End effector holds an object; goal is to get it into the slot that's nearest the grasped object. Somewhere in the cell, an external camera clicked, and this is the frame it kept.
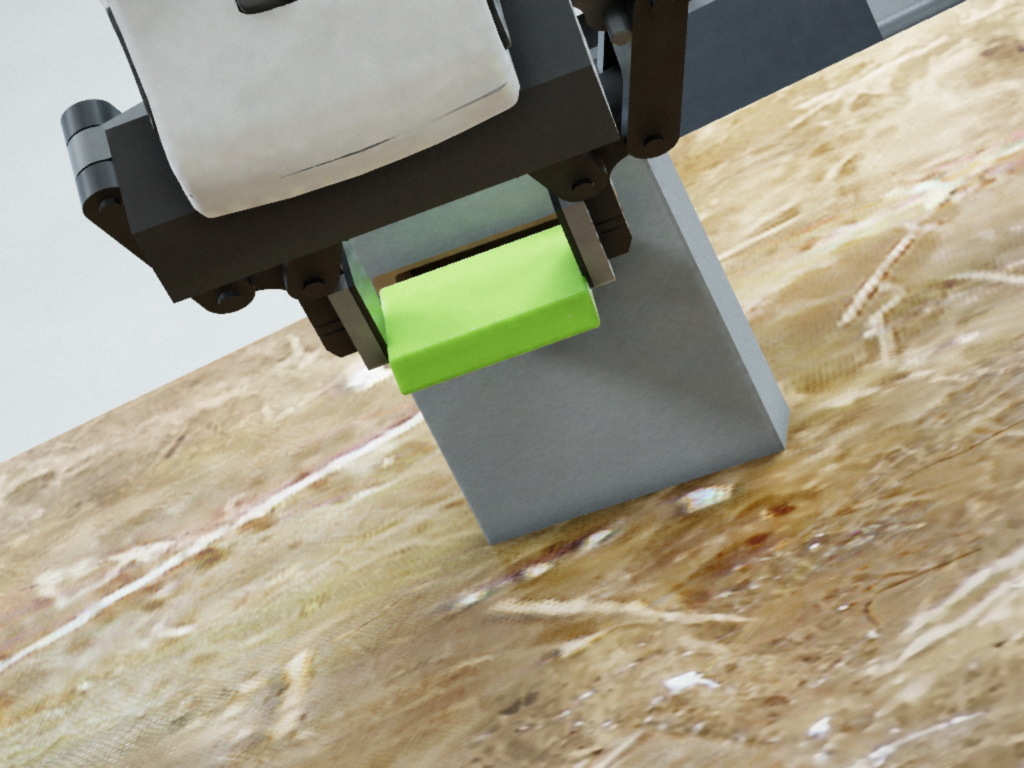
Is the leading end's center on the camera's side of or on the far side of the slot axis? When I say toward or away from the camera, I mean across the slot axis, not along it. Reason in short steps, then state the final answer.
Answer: Leading end at [480, 272], slot at [498, 263]
Gap along the axis ≈ 11.6 mm
Pushed straight in, it lands at [486, 249]
Its miss has a component of 9.8 px towards the camera
Scale that way ≈ 3.66 px/mm
Offset = 9.8 / 3.66 = 2.7 mm
=> camera's side
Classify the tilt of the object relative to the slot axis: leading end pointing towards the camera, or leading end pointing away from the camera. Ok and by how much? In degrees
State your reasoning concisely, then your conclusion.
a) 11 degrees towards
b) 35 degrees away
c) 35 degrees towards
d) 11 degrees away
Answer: Leading end at [480, 272]
30 mm back along its center line: [488, 316]
If it were straight, that would be at [462, 332]
The difference has a component of 20.8 px towards the camera
At about 3.78 px/mm, that's 20.8 / 3.78 = 5.5 mm
Its back end leans asin(5.5 / 30) = 11° that way, so its leading end points away from the camera
=> d
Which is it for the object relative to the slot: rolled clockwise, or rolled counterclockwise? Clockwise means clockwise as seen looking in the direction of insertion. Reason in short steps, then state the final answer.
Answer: Across its leading end, its midline runs from [384, 306] to [576, 237]
Matched to the slot, that would run from [388, 313] to [573, 230]
So it's rolled about 5° clockwise
=> clockwise
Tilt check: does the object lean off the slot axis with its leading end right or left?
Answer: left
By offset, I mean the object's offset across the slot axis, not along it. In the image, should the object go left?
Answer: No
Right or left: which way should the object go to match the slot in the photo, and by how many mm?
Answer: Right, 3.4 mm
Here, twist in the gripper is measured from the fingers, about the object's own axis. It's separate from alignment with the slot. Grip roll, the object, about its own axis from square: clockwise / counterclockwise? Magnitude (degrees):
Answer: 0 degrees
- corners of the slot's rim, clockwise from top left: [393, 275], [583, 208], [604, 250], [414, 316]
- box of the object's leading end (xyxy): [377, 219, 583, 324]
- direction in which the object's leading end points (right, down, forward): [-0.07, -0.36, 0.93]
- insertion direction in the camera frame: [0.13, -0.49, 0.86]
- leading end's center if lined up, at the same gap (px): [491, 285]
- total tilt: 14 degrees
